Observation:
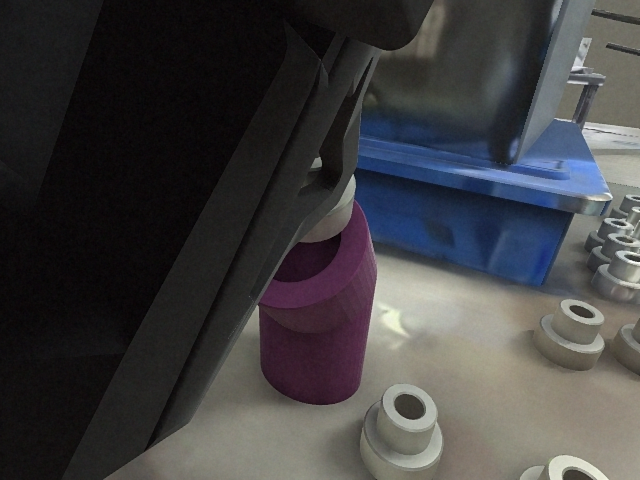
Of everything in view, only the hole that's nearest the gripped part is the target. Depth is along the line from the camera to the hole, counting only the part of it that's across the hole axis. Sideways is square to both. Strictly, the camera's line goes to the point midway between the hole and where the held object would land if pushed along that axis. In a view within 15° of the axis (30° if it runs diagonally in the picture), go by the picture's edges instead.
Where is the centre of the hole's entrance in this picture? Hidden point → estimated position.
[295, 239]
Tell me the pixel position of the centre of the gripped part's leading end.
[308, 207]
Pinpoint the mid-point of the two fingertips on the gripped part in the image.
[312, 165]
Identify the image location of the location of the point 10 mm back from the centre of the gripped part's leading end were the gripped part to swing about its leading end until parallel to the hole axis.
[300, 189]
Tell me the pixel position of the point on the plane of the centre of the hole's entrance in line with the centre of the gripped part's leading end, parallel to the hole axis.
[313, 218]
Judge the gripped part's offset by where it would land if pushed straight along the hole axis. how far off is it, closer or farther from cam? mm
farther, 4.3 mm
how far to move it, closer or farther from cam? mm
closer, 4.3 mm
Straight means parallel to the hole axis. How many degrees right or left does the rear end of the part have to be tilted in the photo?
16.6° left.
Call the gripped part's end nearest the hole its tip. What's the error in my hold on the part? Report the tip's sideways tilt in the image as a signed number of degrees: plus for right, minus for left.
-16.6°
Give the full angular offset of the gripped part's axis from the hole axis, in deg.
16.6
